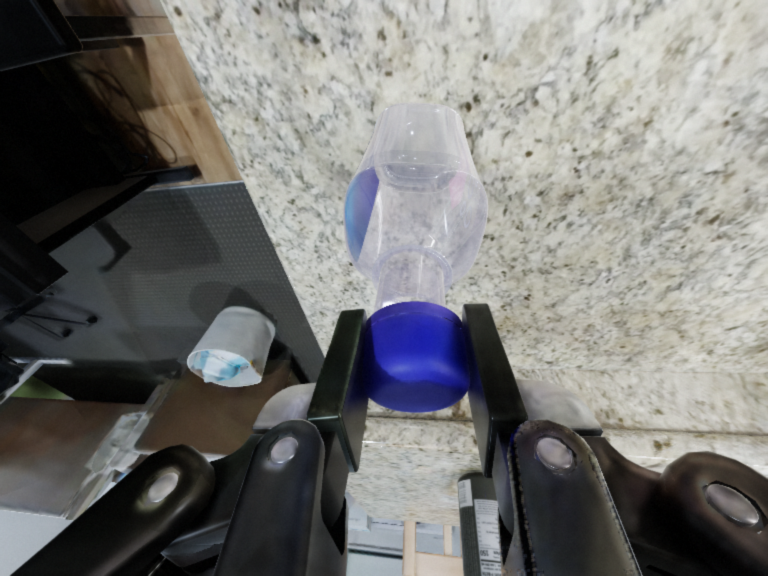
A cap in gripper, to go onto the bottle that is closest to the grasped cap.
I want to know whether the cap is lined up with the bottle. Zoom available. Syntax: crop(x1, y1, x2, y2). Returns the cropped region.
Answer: crop(300, 220, 540, 460)
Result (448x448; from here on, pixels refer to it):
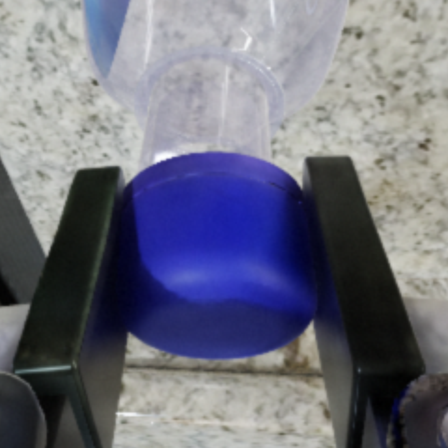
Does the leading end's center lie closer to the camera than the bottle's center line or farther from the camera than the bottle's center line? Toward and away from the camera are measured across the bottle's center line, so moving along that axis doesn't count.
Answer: closer
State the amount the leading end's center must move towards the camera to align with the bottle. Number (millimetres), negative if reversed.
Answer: -4.9
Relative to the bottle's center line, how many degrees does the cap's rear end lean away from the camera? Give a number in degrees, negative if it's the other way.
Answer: 4
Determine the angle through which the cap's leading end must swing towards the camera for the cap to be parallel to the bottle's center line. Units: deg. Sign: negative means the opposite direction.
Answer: -4
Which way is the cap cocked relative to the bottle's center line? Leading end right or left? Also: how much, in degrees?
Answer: 4° left
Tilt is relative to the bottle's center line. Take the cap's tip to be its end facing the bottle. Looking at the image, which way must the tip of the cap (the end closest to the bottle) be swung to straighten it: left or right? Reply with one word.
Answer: right
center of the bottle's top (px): [203, 183]
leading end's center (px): [211, 209]
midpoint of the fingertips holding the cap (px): [211, 207]
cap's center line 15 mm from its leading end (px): [213, 294]
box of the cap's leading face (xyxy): [119, 150, 304, 255]
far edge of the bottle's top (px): [202, 225]
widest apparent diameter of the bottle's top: 136 px
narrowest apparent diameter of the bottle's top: 89 px
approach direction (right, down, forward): [0.10, -0.68, 0.72]
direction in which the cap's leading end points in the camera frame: [0.04, -0.74, 0.67]
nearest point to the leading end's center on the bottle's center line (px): [201, 226]
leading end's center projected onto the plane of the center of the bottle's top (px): [212, 166]
